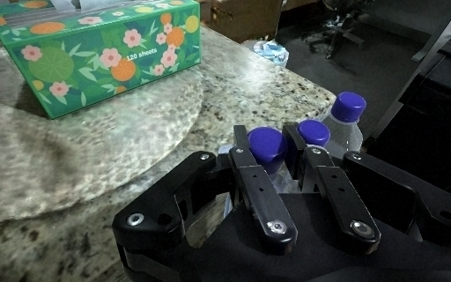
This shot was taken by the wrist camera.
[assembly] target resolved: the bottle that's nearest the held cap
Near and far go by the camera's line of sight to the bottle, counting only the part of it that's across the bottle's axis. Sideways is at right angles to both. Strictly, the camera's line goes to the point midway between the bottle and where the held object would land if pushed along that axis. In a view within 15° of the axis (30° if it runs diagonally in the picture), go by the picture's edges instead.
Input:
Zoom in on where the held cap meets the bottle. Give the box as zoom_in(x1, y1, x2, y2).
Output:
zoom_in(210, 120, 310, 220)
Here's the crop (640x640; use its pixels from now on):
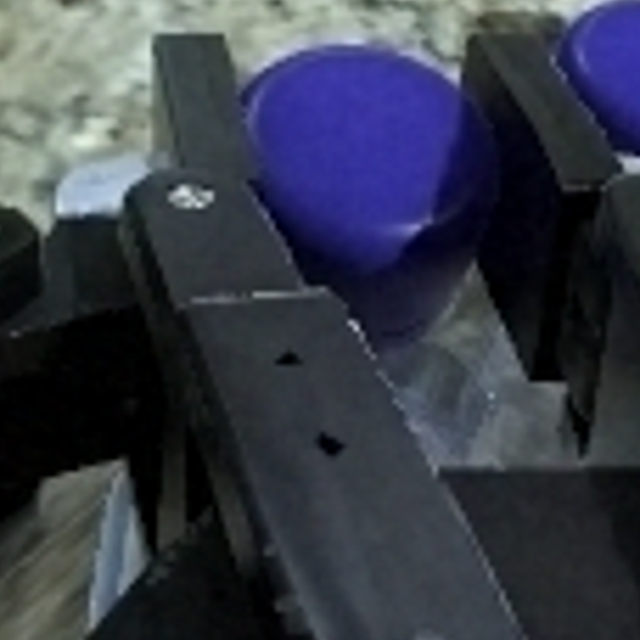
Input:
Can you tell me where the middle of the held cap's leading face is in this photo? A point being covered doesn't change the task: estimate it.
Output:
[333, 247]
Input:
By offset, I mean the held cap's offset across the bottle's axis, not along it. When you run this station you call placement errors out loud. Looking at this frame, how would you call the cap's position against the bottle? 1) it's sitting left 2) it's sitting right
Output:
1
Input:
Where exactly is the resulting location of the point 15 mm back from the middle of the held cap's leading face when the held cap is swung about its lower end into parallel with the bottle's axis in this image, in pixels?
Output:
[357, 159]
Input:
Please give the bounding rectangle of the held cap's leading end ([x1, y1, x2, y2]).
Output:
[205, 148, 461, 358]
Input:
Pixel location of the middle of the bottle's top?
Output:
[403, 406]
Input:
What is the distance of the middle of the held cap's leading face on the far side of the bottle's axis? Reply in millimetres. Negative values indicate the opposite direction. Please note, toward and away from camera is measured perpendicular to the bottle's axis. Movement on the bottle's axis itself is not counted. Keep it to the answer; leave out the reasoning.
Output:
9
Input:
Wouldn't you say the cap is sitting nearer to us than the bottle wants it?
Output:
No
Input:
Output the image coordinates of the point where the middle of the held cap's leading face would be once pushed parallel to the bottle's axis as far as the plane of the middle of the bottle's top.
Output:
[317, 310]
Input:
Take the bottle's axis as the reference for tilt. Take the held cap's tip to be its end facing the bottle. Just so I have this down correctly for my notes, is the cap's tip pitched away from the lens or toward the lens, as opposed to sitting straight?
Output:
Away
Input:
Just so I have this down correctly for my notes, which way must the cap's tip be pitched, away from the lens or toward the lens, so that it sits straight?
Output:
Toward
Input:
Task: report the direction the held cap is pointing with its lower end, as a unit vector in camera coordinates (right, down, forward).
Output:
[-0.05, 0.64, 0.77]
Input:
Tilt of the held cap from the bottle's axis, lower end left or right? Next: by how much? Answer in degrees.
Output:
1° left
